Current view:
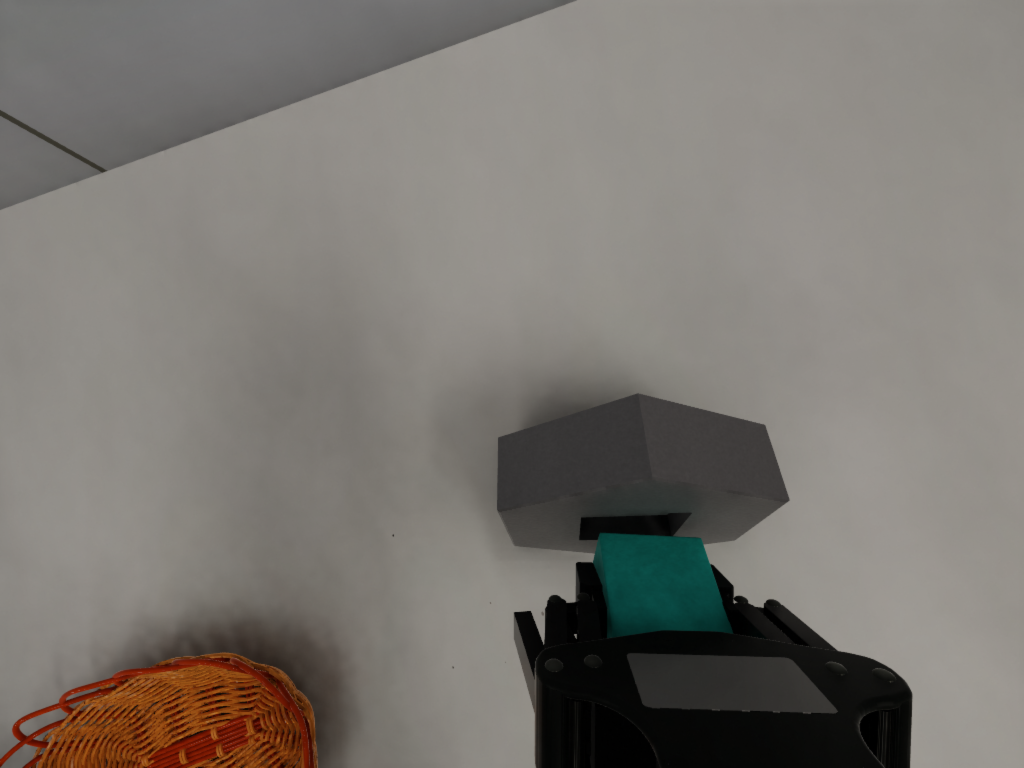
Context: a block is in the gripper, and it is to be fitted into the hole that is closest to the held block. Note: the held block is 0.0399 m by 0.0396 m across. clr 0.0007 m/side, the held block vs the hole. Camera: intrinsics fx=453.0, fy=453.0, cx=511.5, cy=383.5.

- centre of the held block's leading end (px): (640, 562)
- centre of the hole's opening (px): (630, 527)
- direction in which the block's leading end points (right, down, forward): [0.04, -0.60, 0.80]
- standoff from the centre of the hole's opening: 12.3 mm
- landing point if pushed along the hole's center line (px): (636, 532)
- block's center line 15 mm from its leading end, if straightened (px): (646, 602)
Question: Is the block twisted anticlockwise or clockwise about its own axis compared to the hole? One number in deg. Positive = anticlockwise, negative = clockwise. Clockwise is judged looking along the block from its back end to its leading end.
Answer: -7
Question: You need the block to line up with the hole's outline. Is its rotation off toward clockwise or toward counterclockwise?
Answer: It's off toward clockwise.
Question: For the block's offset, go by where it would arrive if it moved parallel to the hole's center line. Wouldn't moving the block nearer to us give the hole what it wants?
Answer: Yes
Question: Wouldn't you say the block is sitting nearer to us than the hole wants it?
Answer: No
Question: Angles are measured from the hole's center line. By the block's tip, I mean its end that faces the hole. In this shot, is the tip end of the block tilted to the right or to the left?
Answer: It's tilted to the left.
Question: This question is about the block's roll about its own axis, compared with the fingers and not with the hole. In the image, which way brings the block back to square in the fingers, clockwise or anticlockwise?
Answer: anticlockwise
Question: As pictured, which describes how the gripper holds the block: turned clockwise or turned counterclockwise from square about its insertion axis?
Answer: It's held turned clockwise from square.
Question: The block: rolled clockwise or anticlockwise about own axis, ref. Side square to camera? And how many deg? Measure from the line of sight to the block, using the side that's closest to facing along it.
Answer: clockwise, 17°
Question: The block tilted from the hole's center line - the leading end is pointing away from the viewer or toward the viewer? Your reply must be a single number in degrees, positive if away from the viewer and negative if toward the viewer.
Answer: 22
